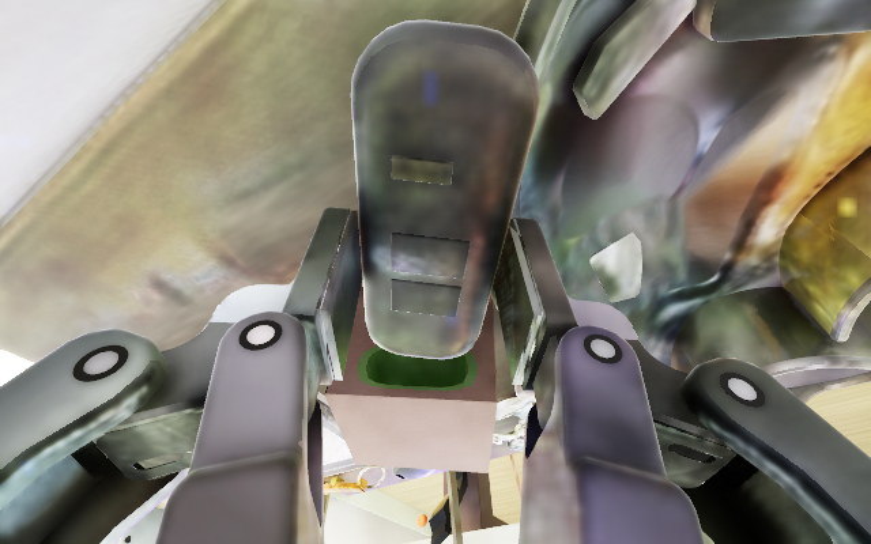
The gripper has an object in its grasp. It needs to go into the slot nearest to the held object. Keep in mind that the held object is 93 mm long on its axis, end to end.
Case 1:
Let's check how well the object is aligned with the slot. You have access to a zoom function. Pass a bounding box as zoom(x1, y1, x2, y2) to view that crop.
zoom(100, 0, 630, 530)
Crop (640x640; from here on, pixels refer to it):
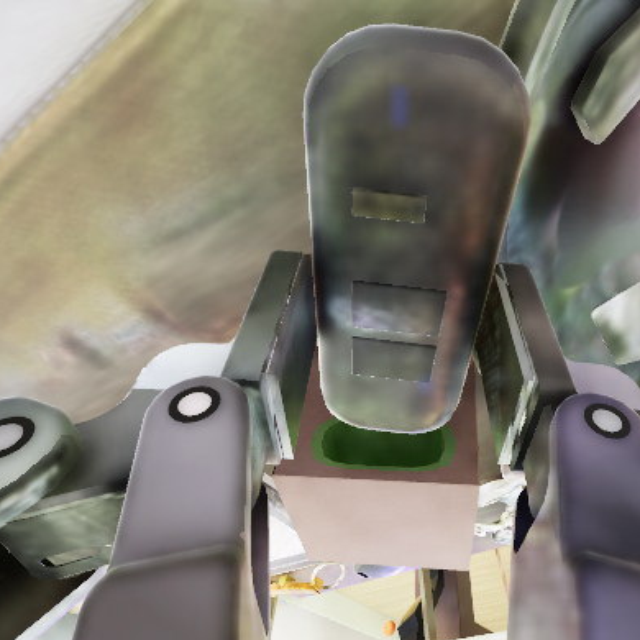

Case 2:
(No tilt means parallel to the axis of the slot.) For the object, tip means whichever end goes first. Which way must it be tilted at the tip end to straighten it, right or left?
right

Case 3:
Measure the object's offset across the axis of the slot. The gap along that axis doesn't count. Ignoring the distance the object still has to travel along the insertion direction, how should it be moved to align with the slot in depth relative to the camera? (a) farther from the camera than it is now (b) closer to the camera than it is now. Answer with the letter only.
a

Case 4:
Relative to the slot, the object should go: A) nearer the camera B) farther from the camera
B

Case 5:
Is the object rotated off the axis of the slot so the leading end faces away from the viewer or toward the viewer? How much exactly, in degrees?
2° away

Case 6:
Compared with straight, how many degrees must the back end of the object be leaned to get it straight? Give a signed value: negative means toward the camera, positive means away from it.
+2°

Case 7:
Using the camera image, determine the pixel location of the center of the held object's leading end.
[387, 419]

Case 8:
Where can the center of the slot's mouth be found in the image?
[382, 443]

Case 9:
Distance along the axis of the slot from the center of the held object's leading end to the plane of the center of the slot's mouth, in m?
0.0152 m

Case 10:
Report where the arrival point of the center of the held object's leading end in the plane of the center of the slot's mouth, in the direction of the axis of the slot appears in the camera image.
[391, 450]

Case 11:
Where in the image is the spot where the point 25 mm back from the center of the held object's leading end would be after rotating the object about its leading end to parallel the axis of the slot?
[380, 356]
